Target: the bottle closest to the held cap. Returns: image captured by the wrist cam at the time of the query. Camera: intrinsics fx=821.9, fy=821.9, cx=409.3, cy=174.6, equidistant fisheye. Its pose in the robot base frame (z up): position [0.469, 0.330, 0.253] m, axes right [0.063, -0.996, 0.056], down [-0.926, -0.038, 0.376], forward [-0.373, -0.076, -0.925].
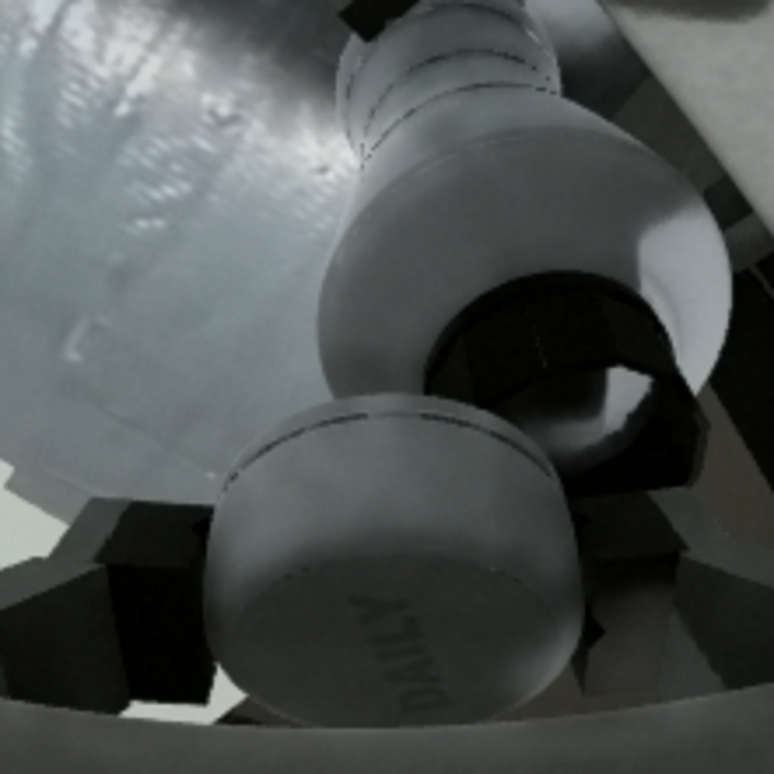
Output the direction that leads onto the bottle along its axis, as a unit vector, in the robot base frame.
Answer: [0.00, 0.00, -1.00]
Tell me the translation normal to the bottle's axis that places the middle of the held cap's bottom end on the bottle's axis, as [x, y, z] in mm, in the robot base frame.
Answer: [3.4, -22.9, 0.0]
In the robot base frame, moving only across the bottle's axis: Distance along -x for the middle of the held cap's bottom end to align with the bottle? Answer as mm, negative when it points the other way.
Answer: -3.4
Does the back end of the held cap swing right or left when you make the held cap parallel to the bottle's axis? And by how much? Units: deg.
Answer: 1 degree right
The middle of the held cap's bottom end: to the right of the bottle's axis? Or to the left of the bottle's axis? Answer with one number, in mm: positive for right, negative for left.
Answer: -23.0
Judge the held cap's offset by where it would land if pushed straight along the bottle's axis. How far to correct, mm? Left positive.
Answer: -23.0 mm
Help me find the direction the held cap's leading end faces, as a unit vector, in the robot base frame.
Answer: [-0.01, -0.02, -1.00]
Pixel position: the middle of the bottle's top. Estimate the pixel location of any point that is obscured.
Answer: [577, 470]
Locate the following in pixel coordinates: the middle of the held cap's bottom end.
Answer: [390, 527]
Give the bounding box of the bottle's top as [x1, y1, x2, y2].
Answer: [442, 358, 707, 560]
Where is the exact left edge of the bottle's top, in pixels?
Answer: [439, 498]
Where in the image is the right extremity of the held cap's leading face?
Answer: [563, 496]
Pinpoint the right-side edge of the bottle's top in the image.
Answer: [710, 437]
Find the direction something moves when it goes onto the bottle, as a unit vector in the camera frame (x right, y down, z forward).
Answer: [-0.06, -0.38, 0.92]
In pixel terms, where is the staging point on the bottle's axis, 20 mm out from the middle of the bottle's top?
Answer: [617, 594]
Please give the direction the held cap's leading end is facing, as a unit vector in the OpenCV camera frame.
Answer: [-0.04, -0.37, 0.93]
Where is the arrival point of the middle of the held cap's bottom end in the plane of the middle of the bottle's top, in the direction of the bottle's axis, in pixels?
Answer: [388, 492]
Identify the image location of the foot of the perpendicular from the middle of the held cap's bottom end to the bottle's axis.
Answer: [588, 503]
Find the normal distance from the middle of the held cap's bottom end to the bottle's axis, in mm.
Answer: 23.1
